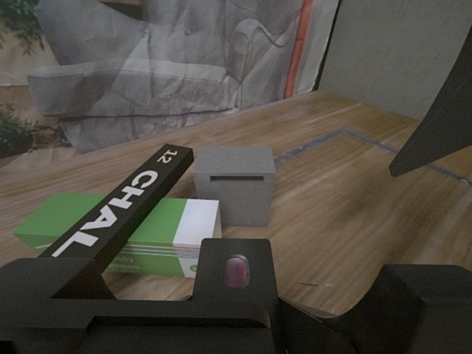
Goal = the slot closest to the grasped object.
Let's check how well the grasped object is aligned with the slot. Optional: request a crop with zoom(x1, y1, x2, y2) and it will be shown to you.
zoom(160, 150, 330, 320)
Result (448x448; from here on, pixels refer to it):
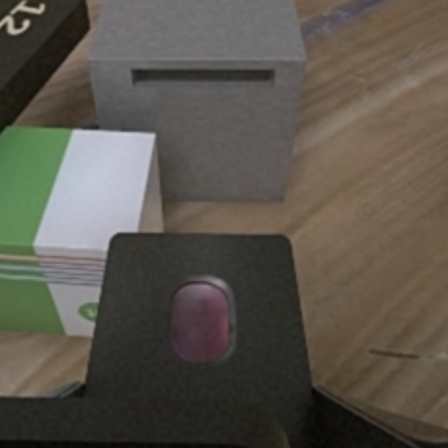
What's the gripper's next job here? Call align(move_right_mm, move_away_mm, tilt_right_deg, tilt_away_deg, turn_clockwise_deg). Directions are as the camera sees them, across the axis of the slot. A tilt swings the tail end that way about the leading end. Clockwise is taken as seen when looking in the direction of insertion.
align(0.2, -9.4, 0, 3, -1)
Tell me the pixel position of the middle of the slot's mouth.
[203, 78]
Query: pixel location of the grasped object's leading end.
[200, 240]
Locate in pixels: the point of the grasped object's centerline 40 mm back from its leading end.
[198, 360]
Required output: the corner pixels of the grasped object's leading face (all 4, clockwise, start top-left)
[113, 231], [287, 233], [284, 249], [115, 247]
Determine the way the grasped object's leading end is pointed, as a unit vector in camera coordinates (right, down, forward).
[0.01, -0.60, 0.80]
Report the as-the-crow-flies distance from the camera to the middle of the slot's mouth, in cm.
23.2 cm
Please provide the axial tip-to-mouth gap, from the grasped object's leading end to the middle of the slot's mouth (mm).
74.5 mm
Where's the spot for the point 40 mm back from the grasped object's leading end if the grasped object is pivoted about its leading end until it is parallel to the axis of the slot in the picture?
[198, 364]
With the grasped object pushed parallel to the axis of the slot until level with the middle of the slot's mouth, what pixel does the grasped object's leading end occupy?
[202, 94]
